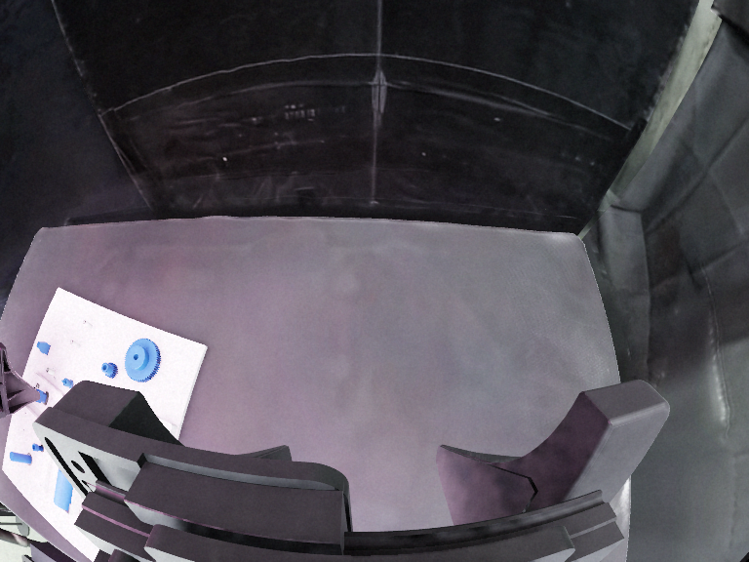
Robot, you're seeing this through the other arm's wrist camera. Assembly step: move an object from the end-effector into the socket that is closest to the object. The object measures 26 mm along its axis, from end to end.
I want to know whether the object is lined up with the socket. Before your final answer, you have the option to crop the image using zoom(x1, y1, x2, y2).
zoom(0, 360, 100, 460)
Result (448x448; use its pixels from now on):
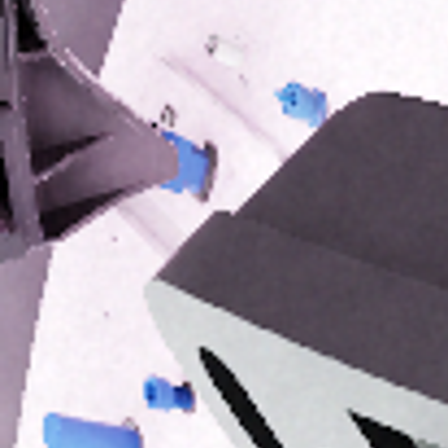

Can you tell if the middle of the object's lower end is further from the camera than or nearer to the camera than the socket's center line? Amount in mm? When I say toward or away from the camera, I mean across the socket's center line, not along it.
Hard to tell from this view: somewhere between 3.0 mm nearer and 10.0 mm further. A closer look or another angle would help.

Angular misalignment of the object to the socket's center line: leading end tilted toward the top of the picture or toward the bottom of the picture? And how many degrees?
Can't tell exactly from this view: somewhere between 24° up and 6° down. A closer look or another angle would help.

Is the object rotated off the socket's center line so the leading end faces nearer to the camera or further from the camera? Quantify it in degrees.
Hard to tell from this view: somewhere between 11° nearer and 19° further. I'd look again from closer, or from another side.
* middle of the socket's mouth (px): (206, 172)
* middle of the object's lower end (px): (200, 170)
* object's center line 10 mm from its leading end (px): (181, 163)
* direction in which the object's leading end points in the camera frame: [-0.03, 0.50, 0.87]
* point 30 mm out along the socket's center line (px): (148, 151)
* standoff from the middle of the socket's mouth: 2.9 mm
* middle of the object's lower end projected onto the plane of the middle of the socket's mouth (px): (206, 172)
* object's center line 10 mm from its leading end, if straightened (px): (181, 164)
